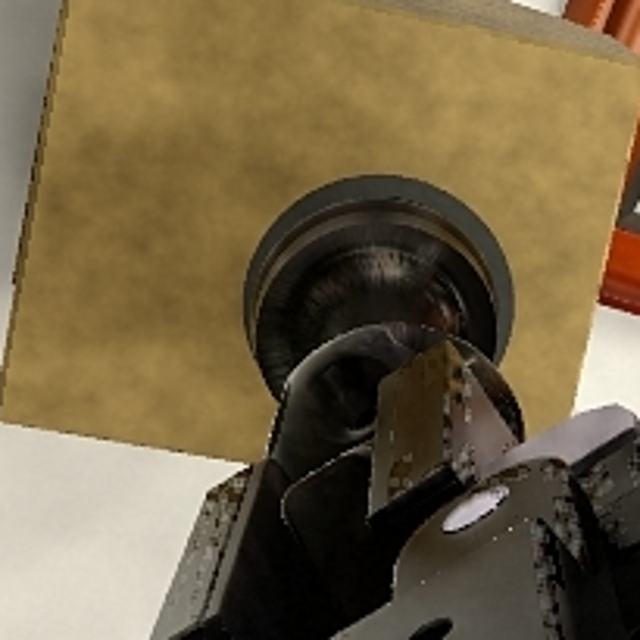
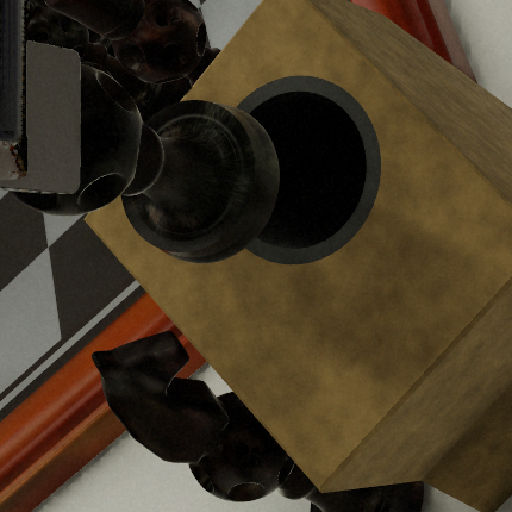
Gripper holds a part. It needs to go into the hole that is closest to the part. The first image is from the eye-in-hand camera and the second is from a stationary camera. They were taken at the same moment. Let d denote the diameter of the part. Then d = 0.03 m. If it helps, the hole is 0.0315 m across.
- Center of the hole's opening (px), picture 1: [379, 307]
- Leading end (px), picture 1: [375, 313]
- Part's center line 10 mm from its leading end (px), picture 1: [377, 340]
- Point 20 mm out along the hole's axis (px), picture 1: [378, 344]
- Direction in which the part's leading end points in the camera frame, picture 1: [-0.16, -0.27, 0.95]
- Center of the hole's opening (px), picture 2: [294, 169]
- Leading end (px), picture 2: [210, 184]
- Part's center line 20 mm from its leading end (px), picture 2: [155, 164]
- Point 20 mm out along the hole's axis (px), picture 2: [246, 159]
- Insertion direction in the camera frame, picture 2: [0.46, 0.06, 0.89]
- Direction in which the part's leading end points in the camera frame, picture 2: [0.45, 0.15, 0.88]
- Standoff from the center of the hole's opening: 28.2 mm
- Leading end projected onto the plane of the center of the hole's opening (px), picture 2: [280, 197]
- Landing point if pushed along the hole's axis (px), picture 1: [378, 264]

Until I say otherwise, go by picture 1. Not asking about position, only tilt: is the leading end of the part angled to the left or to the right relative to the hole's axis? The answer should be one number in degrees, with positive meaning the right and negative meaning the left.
-2

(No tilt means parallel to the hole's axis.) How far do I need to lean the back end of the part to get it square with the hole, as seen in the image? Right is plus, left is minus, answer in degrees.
-2°

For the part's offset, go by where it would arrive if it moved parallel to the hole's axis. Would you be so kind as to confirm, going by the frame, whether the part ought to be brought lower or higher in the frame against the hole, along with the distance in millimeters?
Lower, 6.2 mm

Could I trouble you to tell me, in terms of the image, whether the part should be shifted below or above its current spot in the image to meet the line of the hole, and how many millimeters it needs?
Below, 6.2 mm

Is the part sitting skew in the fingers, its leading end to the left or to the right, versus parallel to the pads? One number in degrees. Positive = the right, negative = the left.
0

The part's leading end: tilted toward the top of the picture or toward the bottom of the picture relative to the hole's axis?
Up
